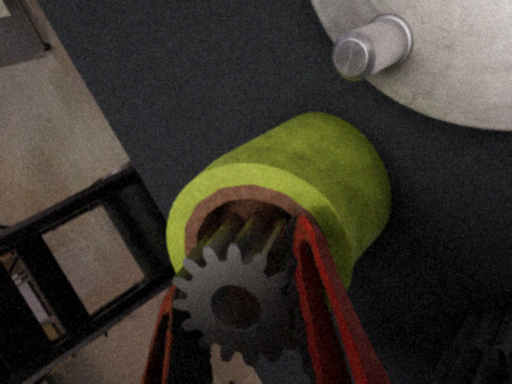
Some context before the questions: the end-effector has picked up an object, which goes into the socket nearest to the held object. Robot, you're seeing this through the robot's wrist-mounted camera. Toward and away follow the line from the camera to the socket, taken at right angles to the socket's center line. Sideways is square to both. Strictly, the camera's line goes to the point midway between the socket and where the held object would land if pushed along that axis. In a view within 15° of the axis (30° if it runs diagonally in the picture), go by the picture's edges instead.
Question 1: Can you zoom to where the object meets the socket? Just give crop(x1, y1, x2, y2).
crop(160, 110, 400, 350)
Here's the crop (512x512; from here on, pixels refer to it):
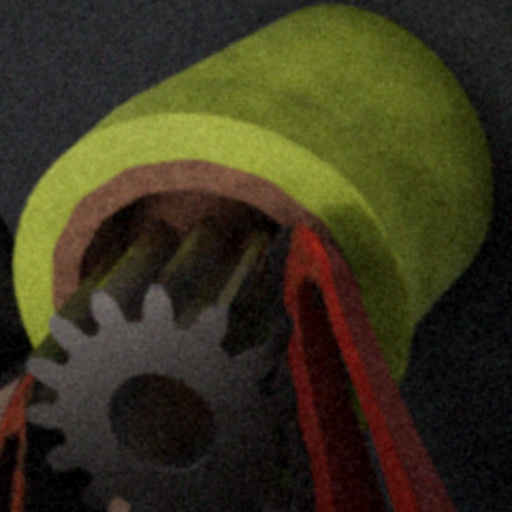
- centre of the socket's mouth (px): (201, 310)
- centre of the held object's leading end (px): (212, 333)
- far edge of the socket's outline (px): (155, 402)
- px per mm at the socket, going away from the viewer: 5.1
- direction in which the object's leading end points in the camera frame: [0.28, -0.33, 0.90]
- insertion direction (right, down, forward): [0.27, -0.38, 0.89]
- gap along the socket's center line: 1.6 mm
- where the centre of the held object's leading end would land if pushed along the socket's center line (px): (214, 328)
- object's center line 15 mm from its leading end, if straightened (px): (186, 387)
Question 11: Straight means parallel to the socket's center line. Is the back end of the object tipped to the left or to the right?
left
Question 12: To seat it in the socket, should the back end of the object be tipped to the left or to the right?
right
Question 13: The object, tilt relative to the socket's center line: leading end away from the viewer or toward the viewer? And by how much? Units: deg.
away, 2.1°
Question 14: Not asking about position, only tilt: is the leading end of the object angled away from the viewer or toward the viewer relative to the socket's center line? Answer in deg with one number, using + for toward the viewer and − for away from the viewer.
-2.1
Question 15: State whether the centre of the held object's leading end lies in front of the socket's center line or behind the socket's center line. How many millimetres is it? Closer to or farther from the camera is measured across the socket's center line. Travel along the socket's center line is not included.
behind, 1.9 mm
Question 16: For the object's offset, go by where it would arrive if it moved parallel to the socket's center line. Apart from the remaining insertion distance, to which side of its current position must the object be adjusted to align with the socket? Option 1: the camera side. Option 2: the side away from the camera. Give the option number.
1
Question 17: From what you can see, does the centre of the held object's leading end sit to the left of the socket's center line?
no
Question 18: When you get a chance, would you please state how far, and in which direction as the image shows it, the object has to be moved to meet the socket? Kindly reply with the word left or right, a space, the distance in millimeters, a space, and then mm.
left 3.3 mm
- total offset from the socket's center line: 3.8 mm
